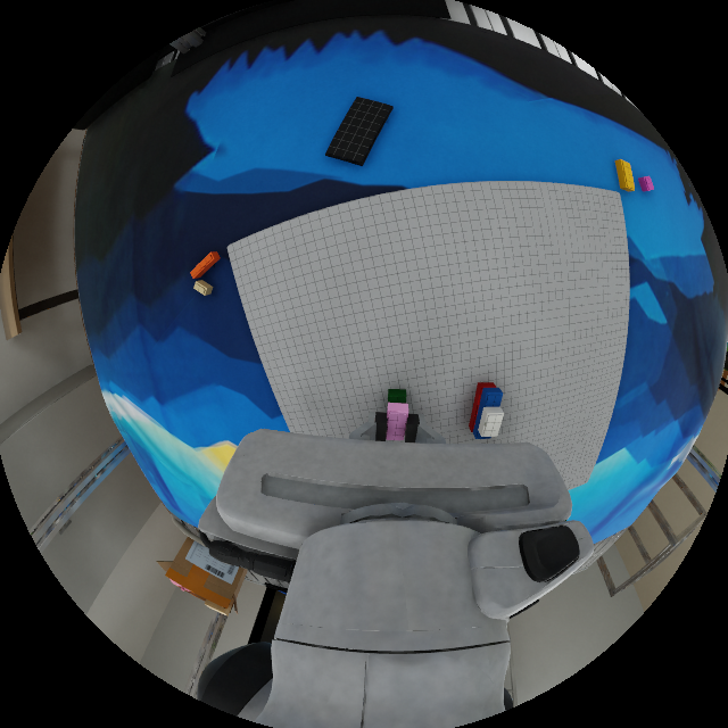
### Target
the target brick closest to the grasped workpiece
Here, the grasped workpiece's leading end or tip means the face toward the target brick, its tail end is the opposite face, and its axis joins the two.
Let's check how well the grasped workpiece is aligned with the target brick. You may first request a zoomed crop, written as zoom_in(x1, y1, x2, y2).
zoom_in(340, 350, 460, 470)
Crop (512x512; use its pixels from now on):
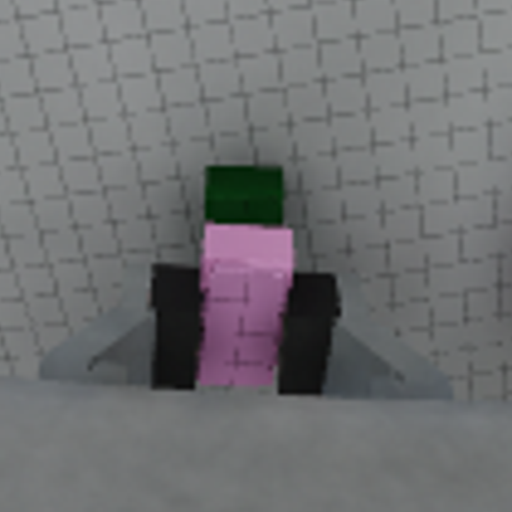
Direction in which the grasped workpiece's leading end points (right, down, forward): [0.10, -0.51, 0.85]
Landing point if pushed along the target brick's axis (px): (239, 253)
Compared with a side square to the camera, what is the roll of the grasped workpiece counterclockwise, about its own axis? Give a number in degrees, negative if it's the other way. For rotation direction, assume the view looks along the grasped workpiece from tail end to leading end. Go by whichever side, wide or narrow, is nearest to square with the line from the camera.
-6
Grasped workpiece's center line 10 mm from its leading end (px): (240, 326)
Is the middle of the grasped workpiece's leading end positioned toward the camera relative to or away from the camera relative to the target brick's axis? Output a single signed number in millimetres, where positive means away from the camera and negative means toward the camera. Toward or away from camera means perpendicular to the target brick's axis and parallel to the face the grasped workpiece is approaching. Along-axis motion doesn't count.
-2
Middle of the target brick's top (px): (242, 262)
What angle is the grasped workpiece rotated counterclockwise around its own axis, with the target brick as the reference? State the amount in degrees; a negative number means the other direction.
-3
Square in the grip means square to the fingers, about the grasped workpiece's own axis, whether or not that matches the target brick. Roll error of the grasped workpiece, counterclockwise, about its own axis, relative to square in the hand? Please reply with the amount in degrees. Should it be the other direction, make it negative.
-1
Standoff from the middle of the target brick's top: 13 mm
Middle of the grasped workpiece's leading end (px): (240, 290)
